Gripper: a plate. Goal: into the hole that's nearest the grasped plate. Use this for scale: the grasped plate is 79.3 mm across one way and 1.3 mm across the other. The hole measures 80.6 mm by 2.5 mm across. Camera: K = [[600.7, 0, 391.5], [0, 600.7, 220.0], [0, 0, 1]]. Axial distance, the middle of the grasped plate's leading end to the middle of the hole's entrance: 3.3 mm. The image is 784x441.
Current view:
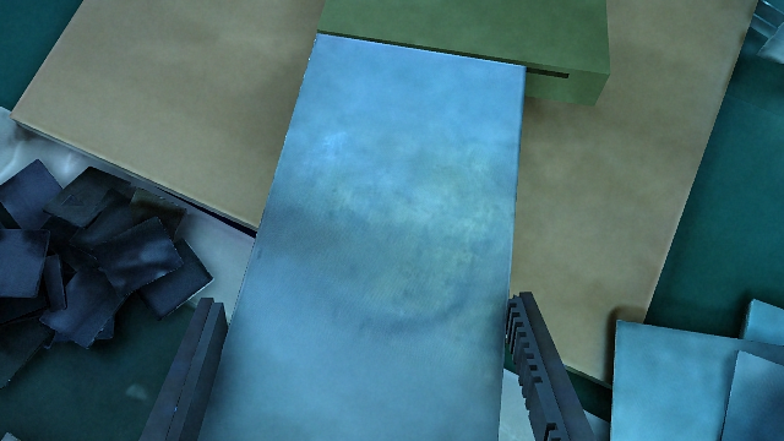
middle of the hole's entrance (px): (463, 60)
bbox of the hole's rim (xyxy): [360, 41, 569, 78]
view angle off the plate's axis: 46.3°
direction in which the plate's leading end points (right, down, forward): [0.16, -0.87, 0.46]
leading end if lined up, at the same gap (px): (463, 66)
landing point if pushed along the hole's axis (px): (422, 44)

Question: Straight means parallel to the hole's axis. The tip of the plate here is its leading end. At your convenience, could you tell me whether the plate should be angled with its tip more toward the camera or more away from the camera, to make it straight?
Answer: Away

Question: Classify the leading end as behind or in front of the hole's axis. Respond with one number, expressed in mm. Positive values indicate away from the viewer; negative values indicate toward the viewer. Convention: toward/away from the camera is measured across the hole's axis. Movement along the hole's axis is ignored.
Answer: -5

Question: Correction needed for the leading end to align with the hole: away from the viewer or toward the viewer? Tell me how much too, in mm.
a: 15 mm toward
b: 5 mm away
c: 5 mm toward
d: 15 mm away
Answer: b

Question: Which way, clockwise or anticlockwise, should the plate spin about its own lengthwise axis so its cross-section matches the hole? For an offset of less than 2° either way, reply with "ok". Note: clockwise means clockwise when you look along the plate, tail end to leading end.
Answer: ok

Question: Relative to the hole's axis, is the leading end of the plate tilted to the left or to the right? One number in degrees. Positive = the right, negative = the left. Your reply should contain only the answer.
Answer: 0.6
